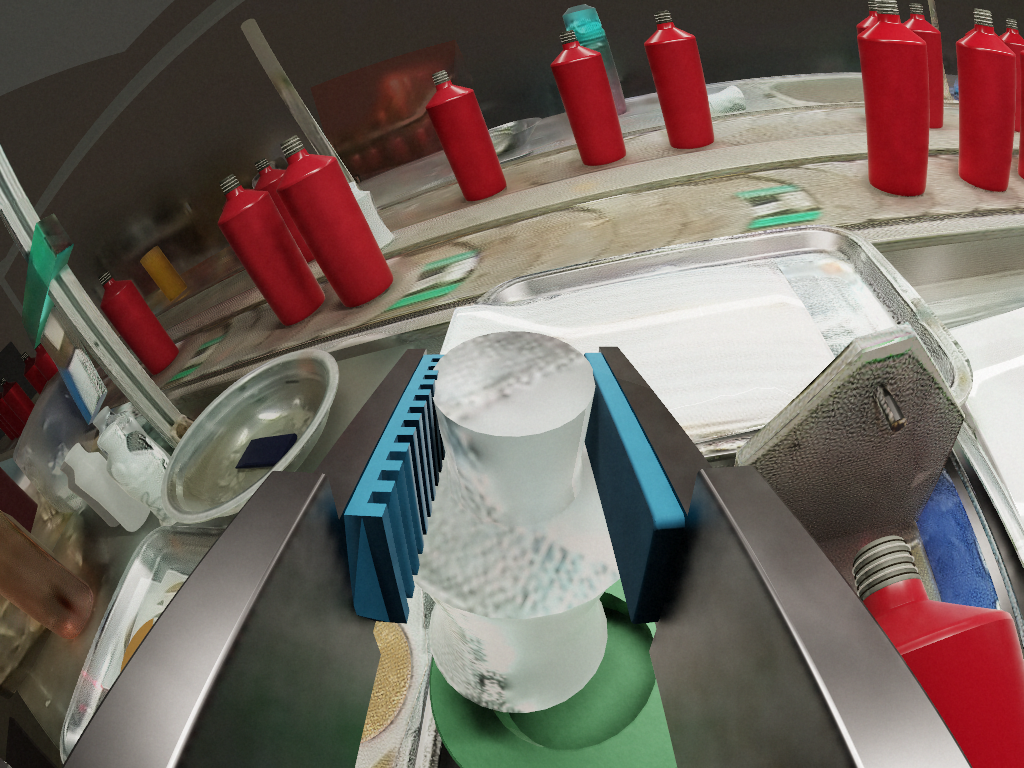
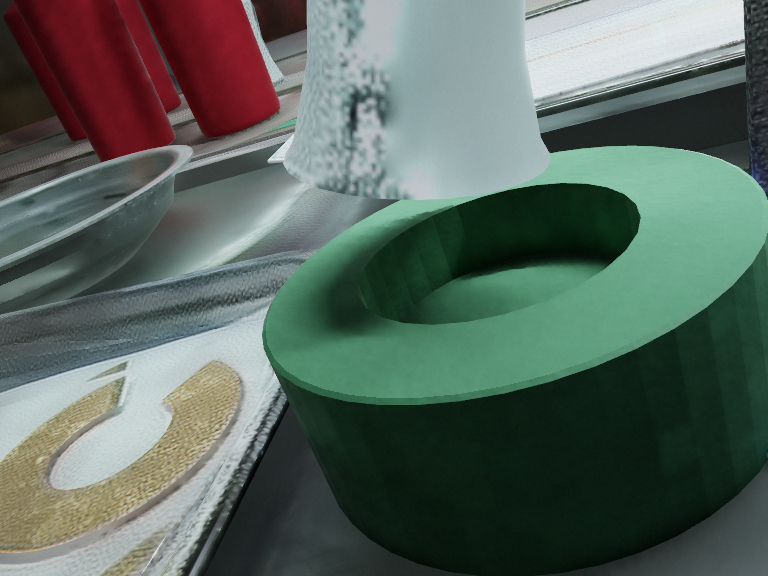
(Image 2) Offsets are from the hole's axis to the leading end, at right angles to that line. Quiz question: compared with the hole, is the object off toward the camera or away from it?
Away from it
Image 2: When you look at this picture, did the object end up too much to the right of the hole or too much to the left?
left
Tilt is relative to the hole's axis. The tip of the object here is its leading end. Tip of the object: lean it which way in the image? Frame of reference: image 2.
Right
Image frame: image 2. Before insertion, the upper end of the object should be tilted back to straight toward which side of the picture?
Left
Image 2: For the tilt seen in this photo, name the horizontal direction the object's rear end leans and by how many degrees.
Right, 18°
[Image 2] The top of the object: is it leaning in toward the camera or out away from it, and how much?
In toward the camera, 2 degrees
